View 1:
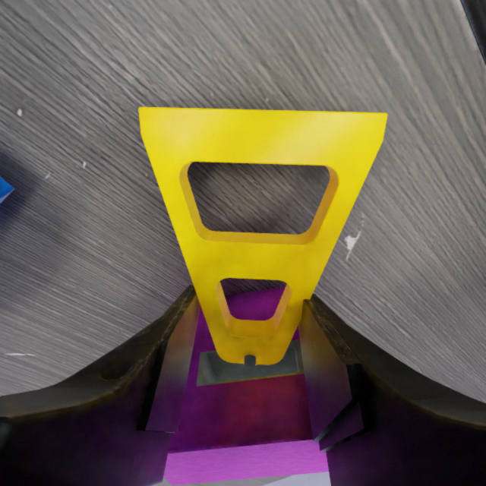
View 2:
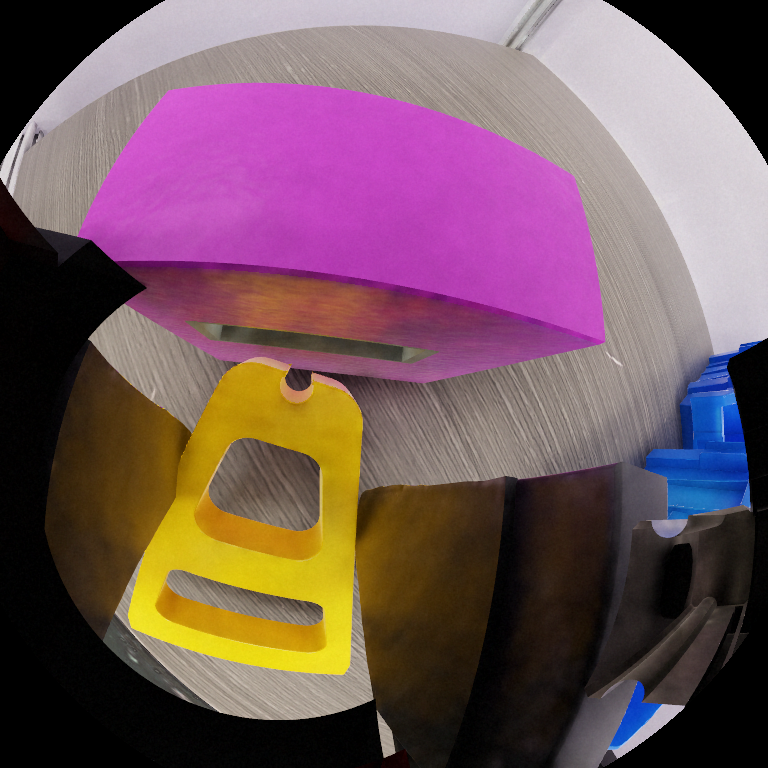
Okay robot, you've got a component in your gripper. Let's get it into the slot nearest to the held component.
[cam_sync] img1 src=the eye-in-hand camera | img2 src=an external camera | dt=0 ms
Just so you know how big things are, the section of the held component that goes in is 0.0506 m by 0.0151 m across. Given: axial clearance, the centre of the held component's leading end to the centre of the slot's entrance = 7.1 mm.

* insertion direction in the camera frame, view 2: [0.09, -0.99, 0.10]
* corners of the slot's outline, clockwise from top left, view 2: (197, 322), (425, 350), (402, 361), (219, 340)
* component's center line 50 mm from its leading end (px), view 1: (253, 276)
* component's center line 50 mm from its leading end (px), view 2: (258, 529)
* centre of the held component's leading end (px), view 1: (250, 354)
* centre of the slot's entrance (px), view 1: (249, 362)
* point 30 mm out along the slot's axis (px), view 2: (299, 461)
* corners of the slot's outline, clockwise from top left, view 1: (205, 353), (293, 341), (299, 372), (202, 383)
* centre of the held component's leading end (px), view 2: (301, 370)
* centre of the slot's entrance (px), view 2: (310, 343)
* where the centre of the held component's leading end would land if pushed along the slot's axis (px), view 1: (252, 362)
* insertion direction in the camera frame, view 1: [0.18, 0.81, 0.56]
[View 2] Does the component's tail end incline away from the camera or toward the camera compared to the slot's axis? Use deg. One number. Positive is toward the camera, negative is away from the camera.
-14
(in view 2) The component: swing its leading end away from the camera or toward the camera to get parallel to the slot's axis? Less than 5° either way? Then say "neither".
away
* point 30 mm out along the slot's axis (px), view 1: (240, 329)
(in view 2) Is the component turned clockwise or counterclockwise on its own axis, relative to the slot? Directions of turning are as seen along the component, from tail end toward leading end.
clockwise
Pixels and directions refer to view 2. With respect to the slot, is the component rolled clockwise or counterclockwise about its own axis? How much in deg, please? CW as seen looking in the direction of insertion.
clockwise, 3°
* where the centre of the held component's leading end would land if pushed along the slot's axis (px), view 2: (305, 342)
